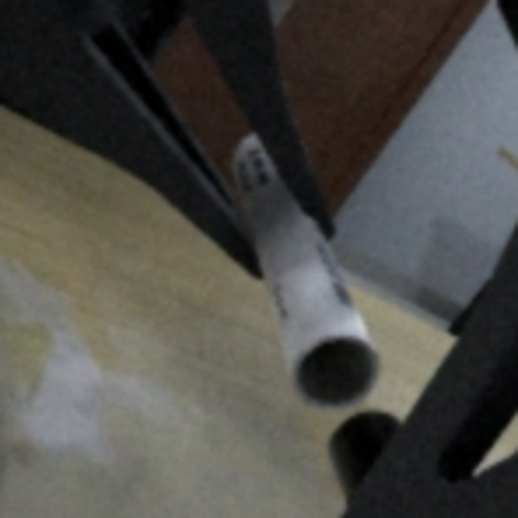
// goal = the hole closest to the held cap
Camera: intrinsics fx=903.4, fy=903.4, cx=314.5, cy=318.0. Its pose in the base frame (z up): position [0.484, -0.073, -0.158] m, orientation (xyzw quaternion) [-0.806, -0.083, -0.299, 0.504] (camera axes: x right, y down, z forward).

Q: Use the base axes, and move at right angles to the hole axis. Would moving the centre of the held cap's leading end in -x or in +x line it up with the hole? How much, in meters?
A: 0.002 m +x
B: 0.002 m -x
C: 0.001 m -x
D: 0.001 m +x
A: B

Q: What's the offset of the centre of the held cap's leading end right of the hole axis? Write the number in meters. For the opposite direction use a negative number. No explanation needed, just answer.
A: 0.001

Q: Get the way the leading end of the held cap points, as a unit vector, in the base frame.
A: [-0.02, 1.00, -0.06]

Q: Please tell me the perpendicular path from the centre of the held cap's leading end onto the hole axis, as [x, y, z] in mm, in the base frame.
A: [-2.0, 0.0, 0.6]

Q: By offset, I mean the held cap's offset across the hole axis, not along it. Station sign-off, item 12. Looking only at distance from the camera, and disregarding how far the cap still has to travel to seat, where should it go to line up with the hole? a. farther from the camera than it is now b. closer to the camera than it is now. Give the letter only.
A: b

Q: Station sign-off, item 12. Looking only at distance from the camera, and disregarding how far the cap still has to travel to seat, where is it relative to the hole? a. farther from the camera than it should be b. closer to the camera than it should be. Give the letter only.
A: a

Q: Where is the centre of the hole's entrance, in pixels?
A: (336, 373)

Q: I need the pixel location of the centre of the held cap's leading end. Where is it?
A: (366, 443)

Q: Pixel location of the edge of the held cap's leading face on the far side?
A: (378, 474)

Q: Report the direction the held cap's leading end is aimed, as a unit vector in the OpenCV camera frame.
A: [-0.22, -0.44, 0.87]

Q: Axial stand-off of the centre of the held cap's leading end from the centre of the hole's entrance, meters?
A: 0.016 m

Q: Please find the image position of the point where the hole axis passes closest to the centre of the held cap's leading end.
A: (358, 435)

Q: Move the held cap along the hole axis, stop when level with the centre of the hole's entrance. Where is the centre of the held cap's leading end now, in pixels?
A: (344, 381)
